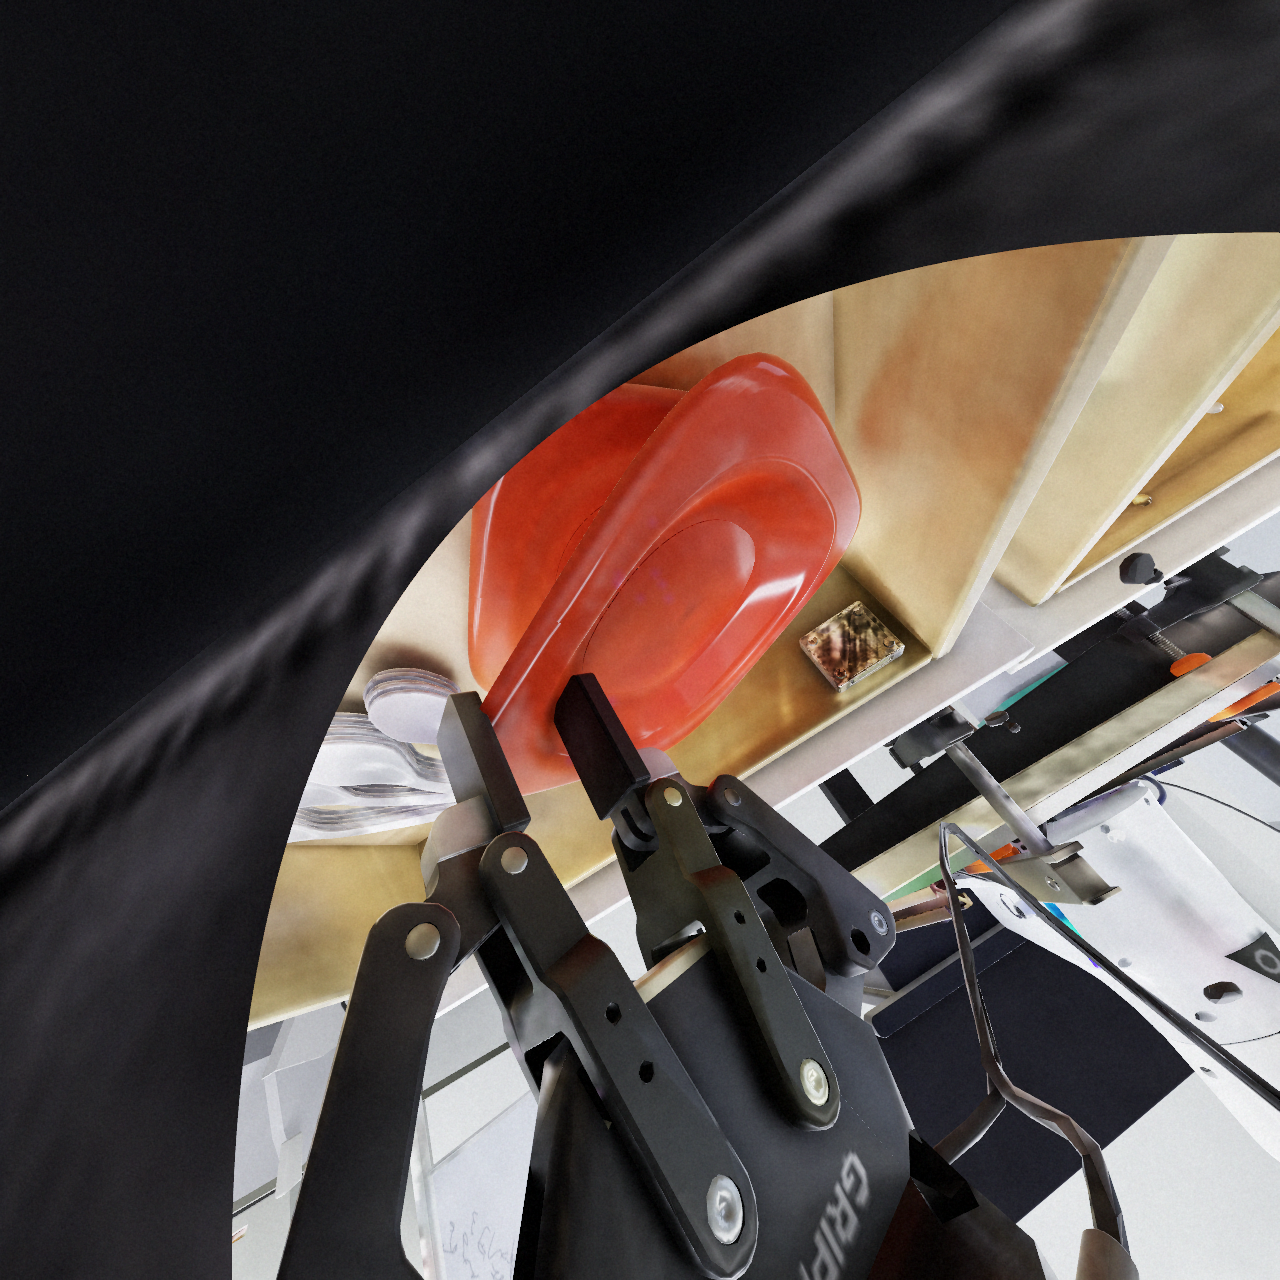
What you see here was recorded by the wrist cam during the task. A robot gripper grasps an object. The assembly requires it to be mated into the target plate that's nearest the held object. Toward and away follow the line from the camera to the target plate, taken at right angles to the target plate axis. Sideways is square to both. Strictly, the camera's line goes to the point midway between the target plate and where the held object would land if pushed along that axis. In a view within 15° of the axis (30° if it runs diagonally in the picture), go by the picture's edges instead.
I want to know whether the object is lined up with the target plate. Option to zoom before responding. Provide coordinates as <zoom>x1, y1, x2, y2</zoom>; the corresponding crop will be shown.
<zoom>190, 80, 950, 840</zoom>
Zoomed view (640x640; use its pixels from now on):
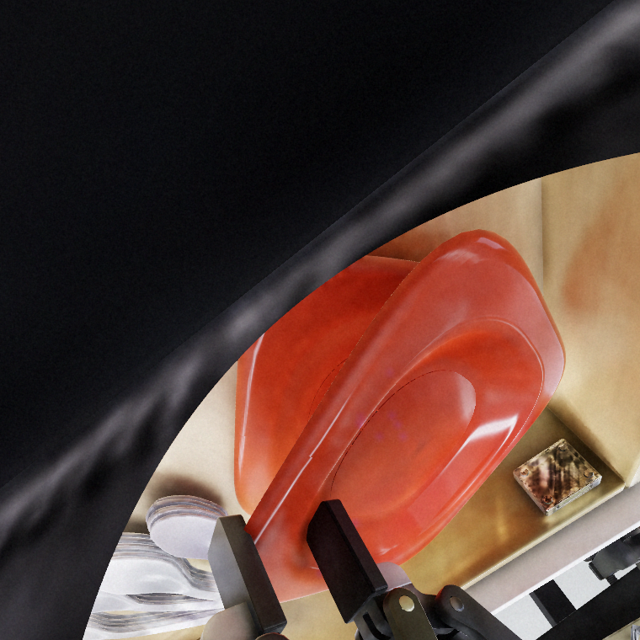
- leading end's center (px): [407, 450]
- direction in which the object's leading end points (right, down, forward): [-0.61, -0.64, 0.46]
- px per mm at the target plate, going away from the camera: 1.1
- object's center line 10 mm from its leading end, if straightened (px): [418, 466]
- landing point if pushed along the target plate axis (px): [374, 401]
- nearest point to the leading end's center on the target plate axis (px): [420, 469]

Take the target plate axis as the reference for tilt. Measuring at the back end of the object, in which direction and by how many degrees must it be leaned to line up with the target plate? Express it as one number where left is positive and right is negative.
+11°

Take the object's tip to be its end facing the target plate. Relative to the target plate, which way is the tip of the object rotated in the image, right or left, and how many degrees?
Left, 11 degrees

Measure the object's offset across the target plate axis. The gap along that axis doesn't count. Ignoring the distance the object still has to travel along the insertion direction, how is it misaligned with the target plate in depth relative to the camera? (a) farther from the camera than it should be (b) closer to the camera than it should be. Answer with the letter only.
b

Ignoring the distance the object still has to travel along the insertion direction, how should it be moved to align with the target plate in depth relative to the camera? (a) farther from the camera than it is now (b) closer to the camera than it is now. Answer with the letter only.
a
